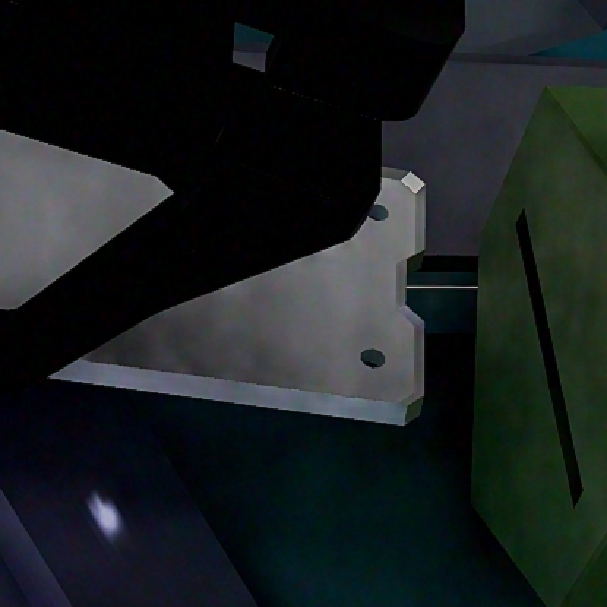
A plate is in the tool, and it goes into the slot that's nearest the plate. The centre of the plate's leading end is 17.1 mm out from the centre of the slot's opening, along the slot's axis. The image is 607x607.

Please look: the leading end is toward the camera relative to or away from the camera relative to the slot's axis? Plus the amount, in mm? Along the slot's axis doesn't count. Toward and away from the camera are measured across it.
Away, 11.0 mm
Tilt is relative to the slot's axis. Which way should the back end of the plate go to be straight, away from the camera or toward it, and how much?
Toward the camera, 6.3 degrees.
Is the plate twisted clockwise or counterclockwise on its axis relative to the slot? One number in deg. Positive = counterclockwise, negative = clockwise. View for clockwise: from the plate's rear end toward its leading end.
9.6
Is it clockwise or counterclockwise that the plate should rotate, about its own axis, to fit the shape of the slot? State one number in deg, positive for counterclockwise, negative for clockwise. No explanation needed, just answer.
-9.6
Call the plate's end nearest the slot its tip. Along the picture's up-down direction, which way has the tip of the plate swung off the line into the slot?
Downward
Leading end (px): x=423, y=294
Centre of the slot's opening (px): x=547, y=352
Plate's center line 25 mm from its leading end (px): x=266, y=270
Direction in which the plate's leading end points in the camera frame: [0.95, 0.15, 0.29]
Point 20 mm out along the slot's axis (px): x=425, y=354
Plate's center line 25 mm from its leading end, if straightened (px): x=266, y=295
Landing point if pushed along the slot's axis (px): x=525, y=293
